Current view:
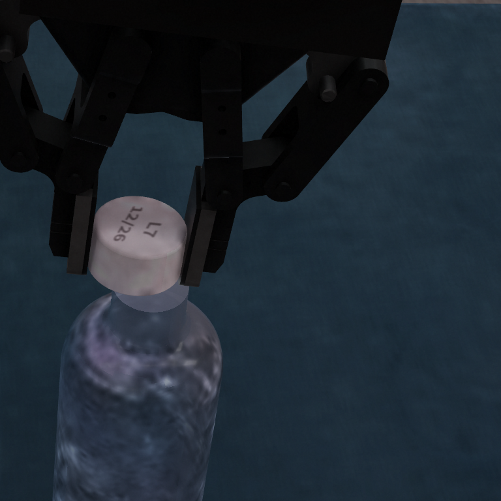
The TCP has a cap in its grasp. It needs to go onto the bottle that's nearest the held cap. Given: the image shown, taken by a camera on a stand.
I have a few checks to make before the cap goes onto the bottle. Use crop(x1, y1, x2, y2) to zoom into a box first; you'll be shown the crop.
crop(70, 190, 240, 360)
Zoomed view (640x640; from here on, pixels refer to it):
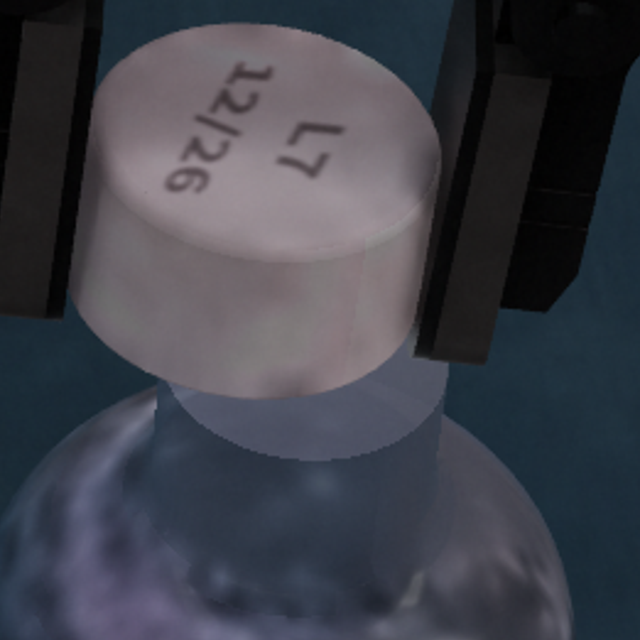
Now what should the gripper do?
Tilt the cap's tail end 3.1° to the left and 2.5° nearer to the camera, pivoting on its leading end. Shift the cap 6.3 mm to the right and 4.1 mm nearer to the camera. Then push it straight on.
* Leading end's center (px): (241, 279)
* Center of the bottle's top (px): (304, 356)
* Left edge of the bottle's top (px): (159, 343)
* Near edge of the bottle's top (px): (295, 460)
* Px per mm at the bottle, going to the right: 11.1
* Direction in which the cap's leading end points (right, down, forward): [-0.17, 0.75, 0.64]
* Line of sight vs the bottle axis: 45.4°
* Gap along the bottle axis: 5.0 mm
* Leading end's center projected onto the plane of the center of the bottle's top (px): (238, 318)
